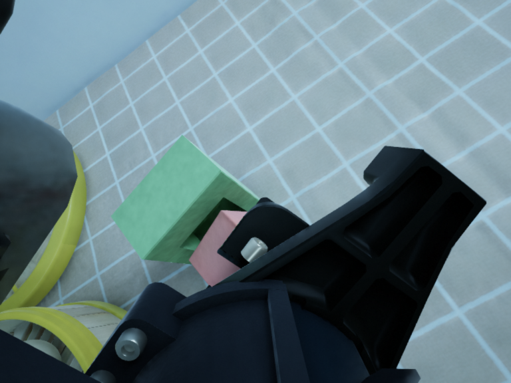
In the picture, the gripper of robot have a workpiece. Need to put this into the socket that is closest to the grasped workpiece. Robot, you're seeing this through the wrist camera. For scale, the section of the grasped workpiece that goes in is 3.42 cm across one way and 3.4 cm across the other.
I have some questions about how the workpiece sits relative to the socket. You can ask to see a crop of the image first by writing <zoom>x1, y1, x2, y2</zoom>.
<zoom>150, 170, 280, 300</zoom>
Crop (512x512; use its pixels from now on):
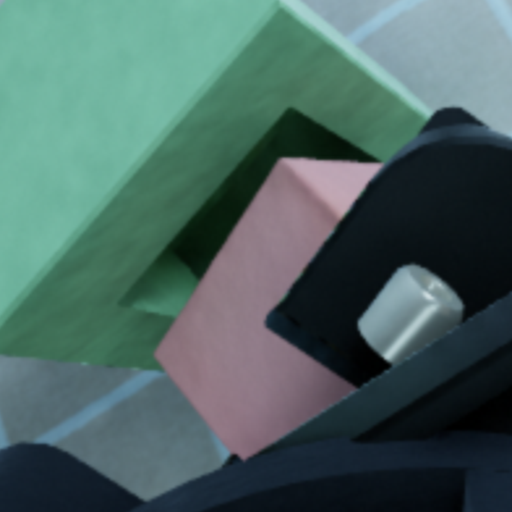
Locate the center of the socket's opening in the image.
(262, 228)
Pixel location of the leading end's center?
(290, 253)
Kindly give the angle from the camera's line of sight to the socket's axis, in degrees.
64 degrees
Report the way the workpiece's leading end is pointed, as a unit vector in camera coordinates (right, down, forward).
[-0.67, -0.59, 0.46]
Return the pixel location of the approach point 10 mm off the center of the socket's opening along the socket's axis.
(305, 273)
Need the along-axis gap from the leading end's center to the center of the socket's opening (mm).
6.8 mm
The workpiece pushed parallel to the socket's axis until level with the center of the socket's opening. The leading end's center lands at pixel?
(261, 221)
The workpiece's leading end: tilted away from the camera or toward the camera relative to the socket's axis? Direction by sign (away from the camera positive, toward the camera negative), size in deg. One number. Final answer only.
2
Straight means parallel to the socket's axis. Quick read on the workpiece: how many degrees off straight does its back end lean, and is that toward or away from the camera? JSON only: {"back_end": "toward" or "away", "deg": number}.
{"back_end": "toward", "deg": 2}
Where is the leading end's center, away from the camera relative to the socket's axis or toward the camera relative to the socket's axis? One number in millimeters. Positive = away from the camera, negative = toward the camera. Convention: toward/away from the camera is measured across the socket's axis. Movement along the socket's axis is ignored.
-1.7
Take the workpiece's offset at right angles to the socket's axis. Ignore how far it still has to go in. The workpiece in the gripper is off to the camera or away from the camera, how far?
To the camera, 1.7 mm.
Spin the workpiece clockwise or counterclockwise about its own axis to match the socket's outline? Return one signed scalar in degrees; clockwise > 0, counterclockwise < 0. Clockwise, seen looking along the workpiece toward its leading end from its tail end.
15
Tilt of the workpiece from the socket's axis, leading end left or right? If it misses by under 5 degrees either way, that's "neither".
neither
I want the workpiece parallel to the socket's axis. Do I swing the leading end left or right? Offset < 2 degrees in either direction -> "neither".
neither
